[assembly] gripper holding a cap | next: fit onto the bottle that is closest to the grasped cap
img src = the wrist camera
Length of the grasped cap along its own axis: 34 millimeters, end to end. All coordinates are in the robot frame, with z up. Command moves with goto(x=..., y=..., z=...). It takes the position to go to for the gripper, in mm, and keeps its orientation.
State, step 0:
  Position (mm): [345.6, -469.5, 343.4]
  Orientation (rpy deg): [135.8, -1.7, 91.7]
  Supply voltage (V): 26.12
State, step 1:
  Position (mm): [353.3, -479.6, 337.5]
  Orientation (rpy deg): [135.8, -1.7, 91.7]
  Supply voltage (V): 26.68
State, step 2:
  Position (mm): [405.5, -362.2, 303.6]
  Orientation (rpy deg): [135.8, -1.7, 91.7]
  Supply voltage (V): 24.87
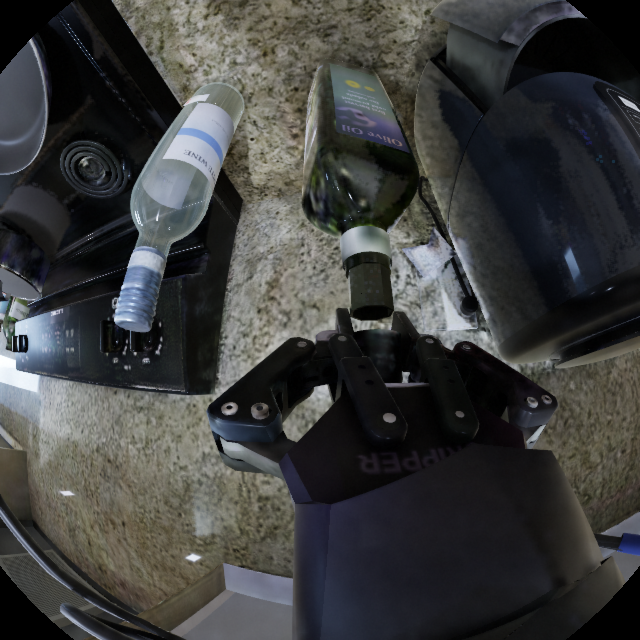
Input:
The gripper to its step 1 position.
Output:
goto(x=353.3, y=-479.6, z=337.5)
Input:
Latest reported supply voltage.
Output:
24.87 V
